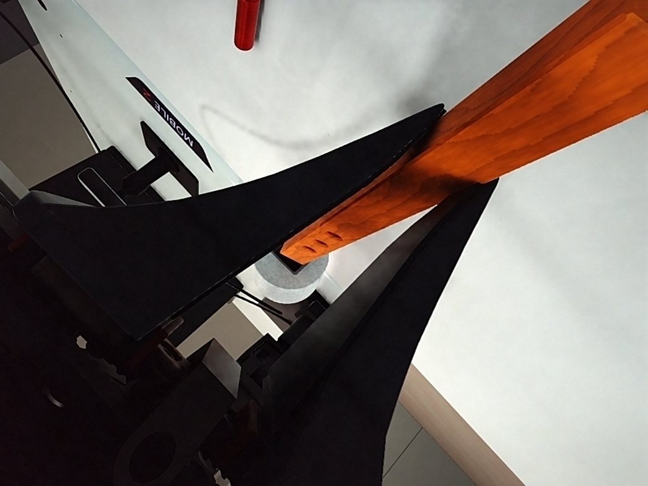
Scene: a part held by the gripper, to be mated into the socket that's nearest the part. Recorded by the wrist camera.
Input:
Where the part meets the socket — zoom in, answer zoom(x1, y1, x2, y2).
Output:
zoom(230, 190, 340, 300)
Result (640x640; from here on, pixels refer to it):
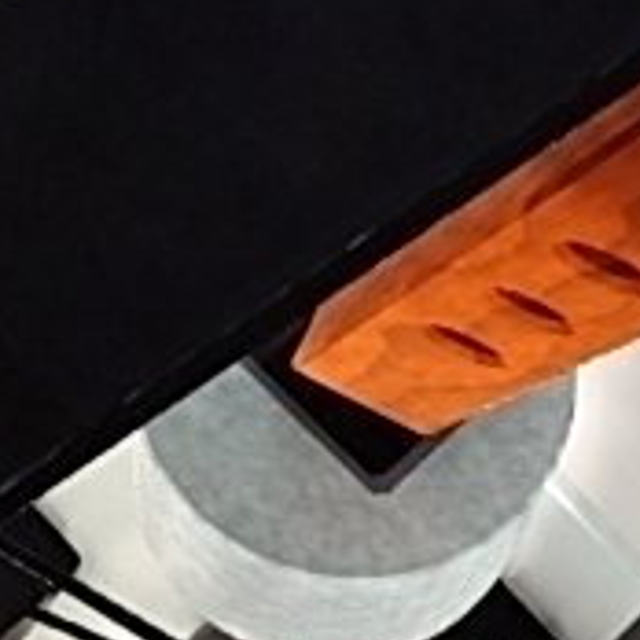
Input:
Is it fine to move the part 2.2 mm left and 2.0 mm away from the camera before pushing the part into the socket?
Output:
No. Tilt the part's back end 10° left and 9° away from the camera, pivoting on its leading end. Twist it 21° clockwise, as seen from its back end. Then make that move, and push it straight in.
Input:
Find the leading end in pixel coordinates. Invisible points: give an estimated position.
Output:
(379, 360)
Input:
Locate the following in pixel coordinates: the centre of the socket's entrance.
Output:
(356, 363)
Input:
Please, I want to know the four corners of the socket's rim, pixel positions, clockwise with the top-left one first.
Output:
(233, 340), (336, 248), (478, 385), (376, 481)
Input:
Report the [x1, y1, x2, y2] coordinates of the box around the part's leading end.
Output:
[287, 281, 468, 439]
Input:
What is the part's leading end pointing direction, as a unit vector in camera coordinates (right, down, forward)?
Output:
[-0.28, 0.15, 0.95]
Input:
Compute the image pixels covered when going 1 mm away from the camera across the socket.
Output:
9.0
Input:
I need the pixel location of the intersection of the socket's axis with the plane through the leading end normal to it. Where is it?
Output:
(362, 337)
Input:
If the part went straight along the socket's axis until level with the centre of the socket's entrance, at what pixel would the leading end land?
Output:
(372, 386)
